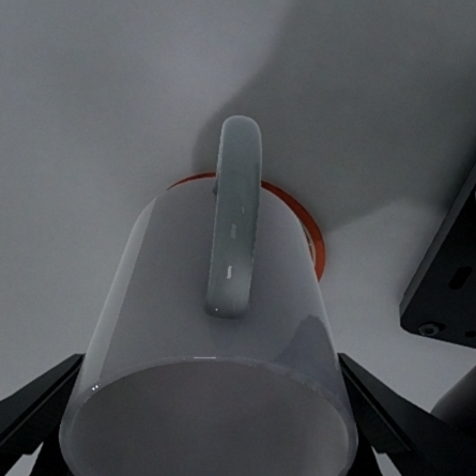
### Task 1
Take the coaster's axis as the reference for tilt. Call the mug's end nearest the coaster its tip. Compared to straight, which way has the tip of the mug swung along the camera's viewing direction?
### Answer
Away from the camera

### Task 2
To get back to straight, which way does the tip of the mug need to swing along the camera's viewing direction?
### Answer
Toward the camera

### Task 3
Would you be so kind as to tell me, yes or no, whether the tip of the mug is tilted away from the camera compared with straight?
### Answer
Yes

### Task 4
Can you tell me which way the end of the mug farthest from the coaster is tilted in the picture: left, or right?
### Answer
Right

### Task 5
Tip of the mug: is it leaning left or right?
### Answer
Left.

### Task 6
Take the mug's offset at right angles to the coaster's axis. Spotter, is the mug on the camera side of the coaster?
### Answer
Yes
